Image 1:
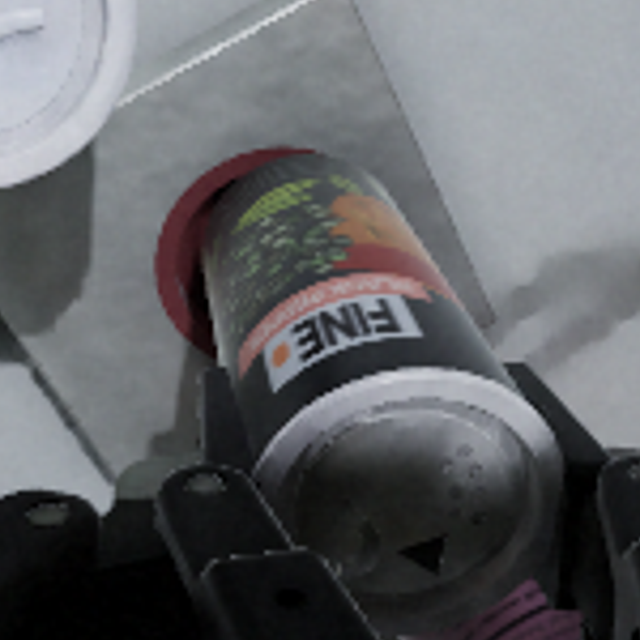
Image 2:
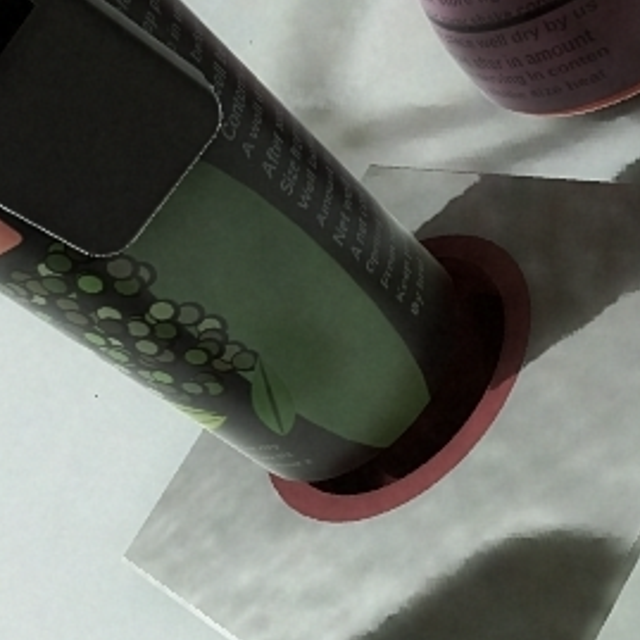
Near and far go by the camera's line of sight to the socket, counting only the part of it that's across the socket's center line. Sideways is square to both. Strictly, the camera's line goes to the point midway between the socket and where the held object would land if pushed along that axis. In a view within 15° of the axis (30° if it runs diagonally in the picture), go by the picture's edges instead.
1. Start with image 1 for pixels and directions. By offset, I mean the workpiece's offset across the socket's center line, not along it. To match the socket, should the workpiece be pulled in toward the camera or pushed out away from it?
Pushed out
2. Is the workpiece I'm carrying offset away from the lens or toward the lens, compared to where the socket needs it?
It's offset toward the lens.
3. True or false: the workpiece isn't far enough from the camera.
True
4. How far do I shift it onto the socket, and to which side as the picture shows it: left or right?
6.1 mm to the left
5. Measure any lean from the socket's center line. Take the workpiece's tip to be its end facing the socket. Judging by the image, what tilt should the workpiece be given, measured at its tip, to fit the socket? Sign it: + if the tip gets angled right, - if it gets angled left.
-2°
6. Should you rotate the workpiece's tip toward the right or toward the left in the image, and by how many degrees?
Toward the left, 2°
